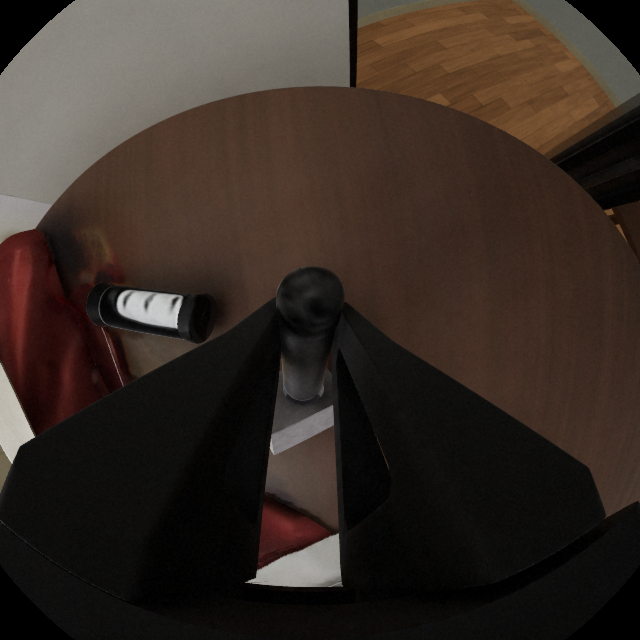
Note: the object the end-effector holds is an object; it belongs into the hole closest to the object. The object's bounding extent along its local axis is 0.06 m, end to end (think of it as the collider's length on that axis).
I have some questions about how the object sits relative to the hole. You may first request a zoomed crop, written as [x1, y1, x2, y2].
[190, 250, 400, 460]
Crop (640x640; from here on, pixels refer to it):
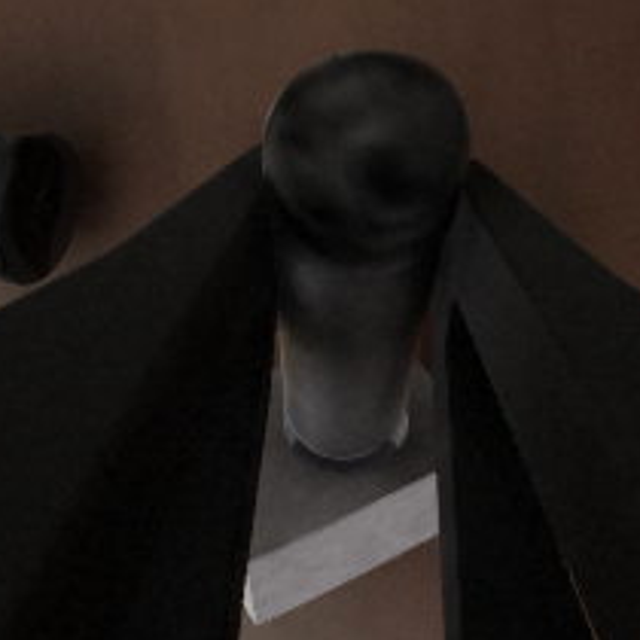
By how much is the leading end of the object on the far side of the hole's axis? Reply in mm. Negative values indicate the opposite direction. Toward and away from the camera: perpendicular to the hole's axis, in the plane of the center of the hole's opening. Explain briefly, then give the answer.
Leading end at [342, 414], hole at [345, 420]
Gap along the axis ≈ 1.5 mm
Pushed straight in, it lands at [341, 421]
Its miss has a component of 0.5 px closer to the camera
Scale that way ≈ 5.74 px/mm
Offset = 0.5 / 5.74 = 0.1 mm
Final answer: -0.1
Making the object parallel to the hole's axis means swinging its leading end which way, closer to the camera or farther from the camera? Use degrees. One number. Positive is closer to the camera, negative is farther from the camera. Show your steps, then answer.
If it were straight, the object would be seen about 37° from end-on
It's seen about 24° from end-on
Its back end leans 37 - 24 = 13° closer to the camera, so its leading end points farther from the camera
Final answer: +13
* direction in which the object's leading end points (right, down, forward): [-0.08, 0.61, 0.79]
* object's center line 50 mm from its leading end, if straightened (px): [358, 104]
